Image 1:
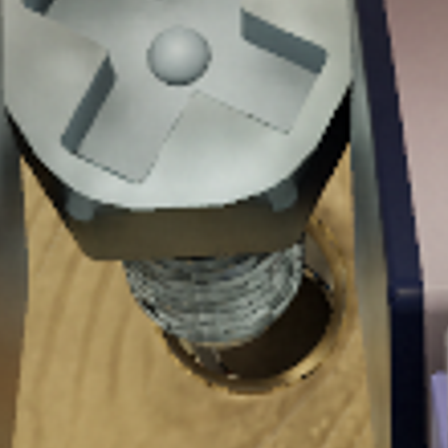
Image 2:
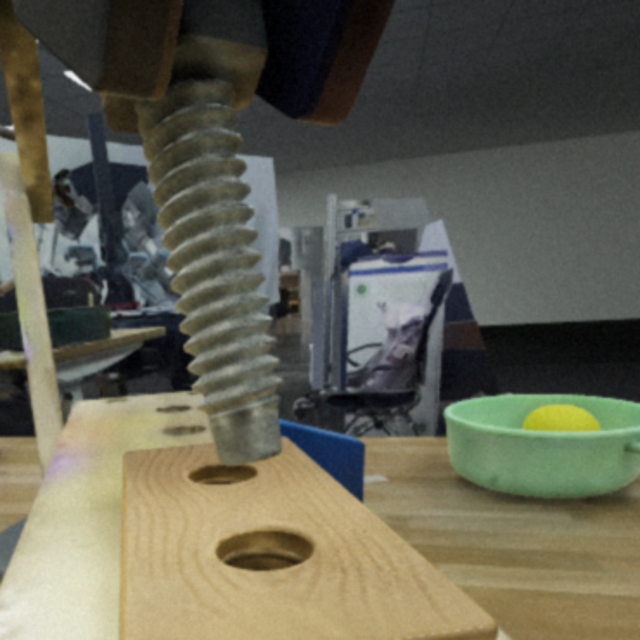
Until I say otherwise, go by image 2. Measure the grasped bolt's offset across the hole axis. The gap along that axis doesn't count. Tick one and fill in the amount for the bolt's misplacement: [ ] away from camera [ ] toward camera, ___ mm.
Toward camera, 1.3 mm

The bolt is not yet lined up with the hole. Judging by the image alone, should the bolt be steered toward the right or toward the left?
Toward the right

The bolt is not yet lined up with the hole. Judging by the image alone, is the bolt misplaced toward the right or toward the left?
Toward the left

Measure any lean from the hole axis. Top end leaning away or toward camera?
away

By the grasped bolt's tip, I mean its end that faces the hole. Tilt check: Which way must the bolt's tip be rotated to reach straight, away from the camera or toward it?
The tip must be rotated 8° away from the camera.

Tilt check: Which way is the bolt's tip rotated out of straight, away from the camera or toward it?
The tip is rotated 8° toward the camera.

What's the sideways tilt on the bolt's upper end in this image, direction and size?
Left, 8°

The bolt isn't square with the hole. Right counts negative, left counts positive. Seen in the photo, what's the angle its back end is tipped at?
8°

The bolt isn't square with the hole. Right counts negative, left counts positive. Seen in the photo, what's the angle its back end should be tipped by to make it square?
-8°
